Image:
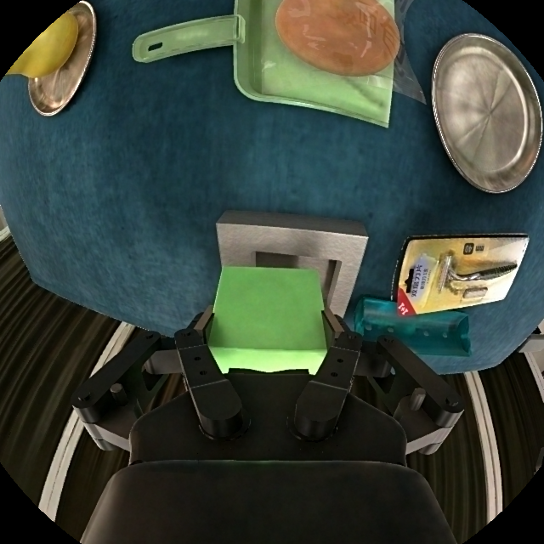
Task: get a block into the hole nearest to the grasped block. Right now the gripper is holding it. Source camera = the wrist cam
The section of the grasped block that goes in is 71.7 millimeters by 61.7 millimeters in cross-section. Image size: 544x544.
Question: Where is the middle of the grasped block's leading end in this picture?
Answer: (269,293)
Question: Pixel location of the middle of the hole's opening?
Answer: (293,285)
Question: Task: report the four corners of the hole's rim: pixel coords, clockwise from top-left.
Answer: (249,250), (342,259), (328,313), (252,305)
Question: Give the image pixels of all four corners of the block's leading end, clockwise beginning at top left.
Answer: (221,264), (317,268), (307,315), (231,312)
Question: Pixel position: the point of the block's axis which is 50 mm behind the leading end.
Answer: (265,348)
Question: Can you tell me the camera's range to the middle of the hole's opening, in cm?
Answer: 20.7 cm
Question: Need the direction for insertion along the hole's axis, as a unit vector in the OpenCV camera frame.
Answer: [0.14, -0.62, 0.77]
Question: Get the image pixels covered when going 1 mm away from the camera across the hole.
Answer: 0.8
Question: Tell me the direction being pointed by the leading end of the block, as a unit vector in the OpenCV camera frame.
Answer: [0.04, -0.70, 0.71]
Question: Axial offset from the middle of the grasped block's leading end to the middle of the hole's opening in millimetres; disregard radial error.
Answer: 19.9 mm
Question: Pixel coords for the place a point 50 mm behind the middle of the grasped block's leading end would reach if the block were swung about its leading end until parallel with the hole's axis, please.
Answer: (258,344)
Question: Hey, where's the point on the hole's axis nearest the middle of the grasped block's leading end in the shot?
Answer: (291,301)
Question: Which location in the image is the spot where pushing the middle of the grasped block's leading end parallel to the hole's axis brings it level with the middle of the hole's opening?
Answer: (272,277)
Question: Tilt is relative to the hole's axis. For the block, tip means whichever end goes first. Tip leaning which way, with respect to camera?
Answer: Toward the camera.
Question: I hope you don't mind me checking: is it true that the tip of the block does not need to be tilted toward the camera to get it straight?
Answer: Yes
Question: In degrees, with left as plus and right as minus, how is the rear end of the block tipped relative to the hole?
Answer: -6°
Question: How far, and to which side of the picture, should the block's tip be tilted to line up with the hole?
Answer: 6° to the right
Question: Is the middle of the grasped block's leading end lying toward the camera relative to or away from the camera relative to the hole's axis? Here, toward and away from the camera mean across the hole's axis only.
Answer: toward
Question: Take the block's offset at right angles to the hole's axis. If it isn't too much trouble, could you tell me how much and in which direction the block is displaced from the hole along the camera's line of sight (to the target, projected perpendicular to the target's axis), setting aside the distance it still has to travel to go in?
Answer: 5.6 mm toward the camera
